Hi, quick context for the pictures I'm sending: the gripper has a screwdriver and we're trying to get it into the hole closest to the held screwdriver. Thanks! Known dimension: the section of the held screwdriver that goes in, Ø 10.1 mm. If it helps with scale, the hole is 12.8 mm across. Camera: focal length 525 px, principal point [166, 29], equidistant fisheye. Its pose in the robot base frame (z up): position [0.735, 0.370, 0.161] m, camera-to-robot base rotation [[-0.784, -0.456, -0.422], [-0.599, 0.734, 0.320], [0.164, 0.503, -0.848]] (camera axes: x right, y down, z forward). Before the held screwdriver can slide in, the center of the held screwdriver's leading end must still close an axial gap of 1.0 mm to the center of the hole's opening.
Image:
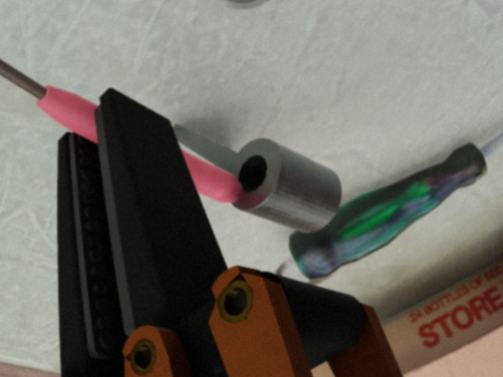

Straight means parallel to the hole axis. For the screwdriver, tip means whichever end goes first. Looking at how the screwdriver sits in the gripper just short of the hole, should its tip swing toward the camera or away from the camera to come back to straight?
Its tip should swing 5° toward the camera.

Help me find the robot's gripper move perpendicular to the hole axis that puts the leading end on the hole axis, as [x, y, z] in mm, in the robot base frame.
[0.0, -8.4, -1.6]

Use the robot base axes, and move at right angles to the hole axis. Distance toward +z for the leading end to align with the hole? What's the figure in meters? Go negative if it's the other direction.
-0.0016

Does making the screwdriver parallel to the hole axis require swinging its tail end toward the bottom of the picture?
yes

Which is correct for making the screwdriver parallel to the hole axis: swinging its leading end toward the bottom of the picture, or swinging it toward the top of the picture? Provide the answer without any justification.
up

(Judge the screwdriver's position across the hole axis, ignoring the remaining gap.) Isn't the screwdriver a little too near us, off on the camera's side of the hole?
No

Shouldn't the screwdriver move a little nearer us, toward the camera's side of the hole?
Yes

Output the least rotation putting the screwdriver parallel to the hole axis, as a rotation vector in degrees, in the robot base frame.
[0, 2, 6]

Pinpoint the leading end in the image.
[234, 192]

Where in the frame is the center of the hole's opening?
[252, 173]

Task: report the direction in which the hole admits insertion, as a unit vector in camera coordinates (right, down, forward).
[0.78, 0.46, 0.42]

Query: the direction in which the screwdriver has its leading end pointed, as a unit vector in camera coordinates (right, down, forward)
[0.71, 0.51, 0.48]

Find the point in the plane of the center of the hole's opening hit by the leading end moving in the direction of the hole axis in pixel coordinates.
[236, 193]

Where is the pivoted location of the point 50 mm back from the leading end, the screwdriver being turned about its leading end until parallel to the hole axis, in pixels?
[102, 137]
